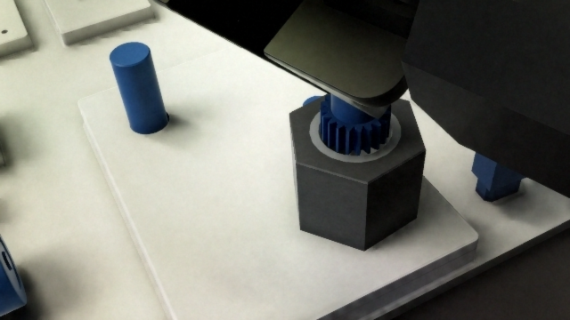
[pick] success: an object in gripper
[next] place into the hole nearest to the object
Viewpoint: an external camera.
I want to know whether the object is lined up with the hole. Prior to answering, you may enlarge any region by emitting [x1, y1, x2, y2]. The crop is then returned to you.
[270, 40, 410, 180]
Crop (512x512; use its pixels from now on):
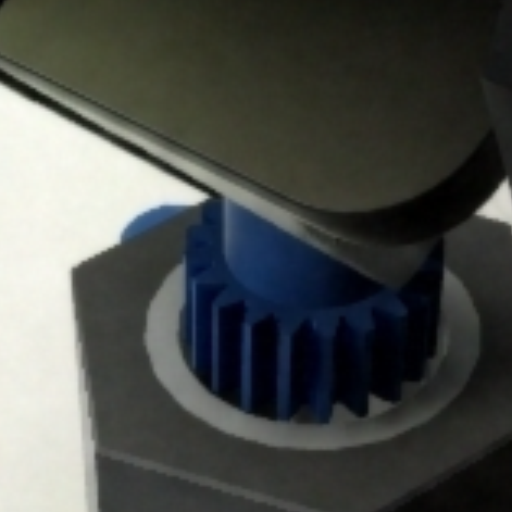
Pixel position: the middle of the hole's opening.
(311, 329)
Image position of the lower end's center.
(310, 334)
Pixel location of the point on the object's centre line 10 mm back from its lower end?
(314, 250)
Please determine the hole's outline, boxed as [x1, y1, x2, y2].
[177, 241, 447, 425]
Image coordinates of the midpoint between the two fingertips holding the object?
(307, 194)
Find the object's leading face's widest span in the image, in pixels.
251 px
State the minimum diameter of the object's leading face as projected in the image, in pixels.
172 px
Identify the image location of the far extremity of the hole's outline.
(314, 241)
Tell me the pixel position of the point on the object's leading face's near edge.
(307, 424)
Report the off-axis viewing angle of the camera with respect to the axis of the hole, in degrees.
46.9°
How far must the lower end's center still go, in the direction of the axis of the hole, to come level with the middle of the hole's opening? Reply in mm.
1.6 mm
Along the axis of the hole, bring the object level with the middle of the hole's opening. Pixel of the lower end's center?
(310, 347)
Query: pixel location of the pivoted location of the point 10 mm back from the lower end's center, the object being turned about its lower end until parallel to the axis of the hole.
(312, 249)
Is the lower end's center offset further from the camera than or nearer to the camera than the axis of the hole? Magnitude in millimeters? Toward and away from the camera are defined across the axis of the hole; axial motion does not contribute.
nearer, 2.3 mm
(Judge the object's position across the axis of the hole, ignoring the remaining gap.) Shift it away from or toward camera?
Away
